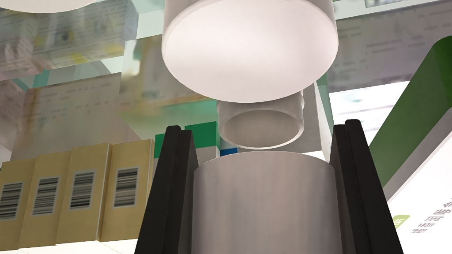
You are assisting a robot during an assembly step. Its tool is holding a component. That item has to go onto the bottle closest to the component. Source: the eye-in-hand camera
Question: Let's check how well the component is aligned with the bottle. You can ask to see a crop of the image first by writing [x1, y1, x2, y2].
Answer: [180, 14, 420, 254]
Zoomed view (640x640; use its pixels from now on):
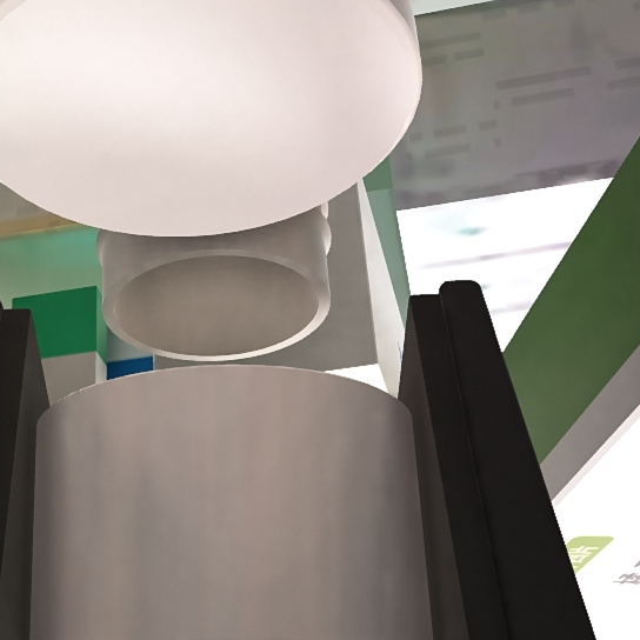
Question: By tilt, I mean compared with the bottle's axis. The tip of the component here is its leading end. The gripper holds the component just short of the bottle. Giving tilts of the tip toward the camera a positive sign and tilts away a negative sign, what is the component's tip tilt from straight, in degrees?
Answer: +5°
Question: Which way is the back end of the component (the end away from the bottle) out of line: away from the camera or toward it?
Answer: Away from the camera
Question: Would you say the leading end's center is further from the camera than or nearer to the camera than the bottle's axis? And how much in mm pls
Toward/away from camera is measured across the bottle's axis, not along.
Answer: nearer, 0.2 mm
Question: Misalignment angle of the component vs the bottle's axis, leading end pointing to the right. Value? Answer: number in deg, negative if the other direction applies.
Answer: 1
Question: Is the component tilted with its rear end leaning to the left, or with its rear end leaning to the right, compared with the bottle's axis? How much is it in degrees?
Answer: left, 1 degree
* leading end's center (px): (222, 431)
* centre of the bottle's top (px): (215, 309)
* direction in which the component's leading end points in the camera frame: [0.00, -0.91, 0.41]
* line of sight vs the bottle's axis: 61 degrees
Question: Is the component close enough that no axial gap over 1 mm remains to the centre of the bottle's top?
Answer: no
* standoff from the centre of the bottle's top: 15.3 mm
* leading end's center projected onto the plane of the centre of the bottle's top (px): (216, 308)
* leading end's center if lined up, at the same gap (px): (221, 432)
